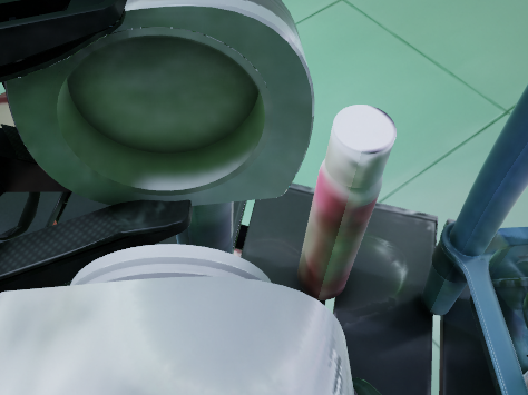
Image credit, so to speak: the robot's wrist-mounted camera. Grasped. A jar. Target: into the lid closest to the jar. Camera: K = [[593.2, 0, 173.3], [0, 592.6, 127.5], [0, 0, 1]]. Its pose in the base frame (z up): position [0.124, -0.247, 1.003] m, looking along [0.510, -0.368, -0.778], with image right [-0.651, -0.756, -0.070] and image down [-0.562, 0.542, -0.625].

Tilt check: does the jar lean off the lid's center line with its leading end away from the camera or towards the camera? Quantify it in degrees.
3° towards

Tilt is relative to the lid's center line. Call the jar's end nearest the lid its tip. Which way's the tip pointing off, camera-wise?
Toward the camera.

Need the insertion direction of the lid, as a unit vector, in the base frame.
[0.74, -0.66, -0.15]

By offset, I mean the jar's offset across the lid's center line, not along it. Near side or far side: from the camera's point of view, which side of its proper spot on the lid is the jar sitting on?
Far side

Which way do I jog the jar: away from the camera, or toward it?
toward

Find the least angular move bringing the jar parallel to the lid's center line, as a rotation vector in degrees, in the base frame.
[2, 3, -1]

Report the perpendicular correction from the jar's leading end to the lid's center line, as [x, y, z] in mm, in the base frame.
[3.2, -0.8, 19.0]

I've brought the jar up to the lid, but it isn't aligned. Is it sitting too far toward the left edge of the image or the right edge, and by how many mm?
The right edge, 3.6 mm

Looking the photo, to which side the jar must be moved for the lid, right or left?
Left

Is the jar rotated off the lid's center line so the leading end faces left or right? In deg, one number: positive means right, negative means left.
-1

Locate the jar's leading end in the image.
[171, 300]

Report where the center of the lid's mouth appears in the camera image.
[160, 122]

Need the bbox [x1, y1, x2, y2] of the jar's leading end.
[68, 244, 275, 344]

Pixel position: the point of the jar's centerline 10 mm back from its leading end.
[171, 357]

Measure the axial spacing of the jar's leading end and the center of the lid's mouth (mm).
25.0

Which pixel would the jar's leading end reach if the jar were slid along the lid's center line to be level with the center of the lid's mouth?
[175, 191]

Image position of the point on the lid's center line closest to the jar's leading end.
[153, 233]
